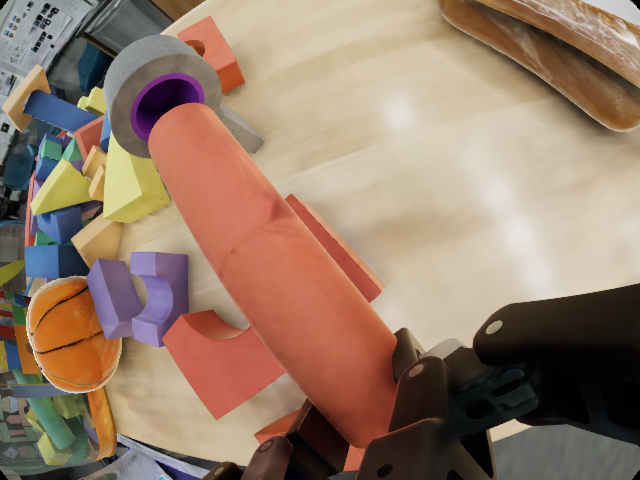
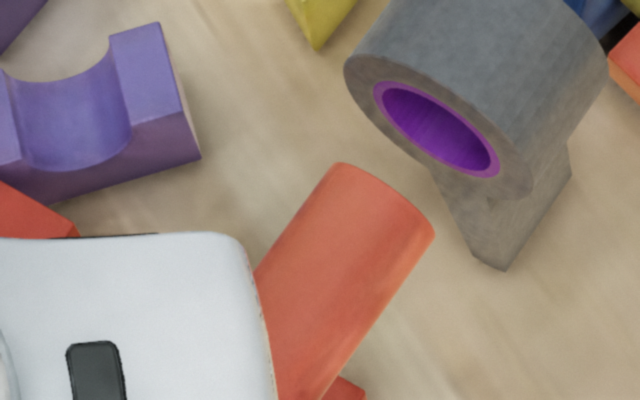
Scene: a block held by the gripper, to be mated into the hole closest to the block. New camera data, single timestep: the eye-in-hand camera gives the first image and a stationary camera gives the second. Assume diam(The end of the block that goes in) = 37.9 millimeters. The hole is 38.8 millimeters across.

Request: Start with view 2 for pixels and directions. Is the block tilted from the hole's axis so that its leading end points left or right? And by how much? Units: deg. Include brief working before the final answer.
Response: Leading end at [384, 200]
50 mm back along its center line: [285, 335]
If it were straight, that would be at [288, 334]
The difference has a component of 1.8 px left
At about 3.45 px/mm, that's 1.8 / 3.45 = 0.5 mm
Its tail end leans asin(0.5 / 50) = 1° that way, so its leading end points right
Answer: 1 deg right
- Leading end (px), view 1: [183, 135]
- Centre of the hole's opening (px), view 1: [168, 110]
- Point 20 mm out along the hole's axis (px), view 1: [179, 127]
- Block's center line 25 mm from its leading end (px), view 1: [202, 166]
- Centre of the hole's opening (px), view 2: [435, 130]
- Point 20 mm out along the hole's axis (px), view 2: [399, 181]
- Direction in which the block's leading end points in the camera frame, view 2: [0.58, -0.78, 0.22]
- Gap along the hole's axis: 27.6 mm
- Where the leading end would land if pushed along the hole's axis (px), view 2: [435, 129]
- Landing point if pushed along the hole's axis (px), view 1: [167, 110]
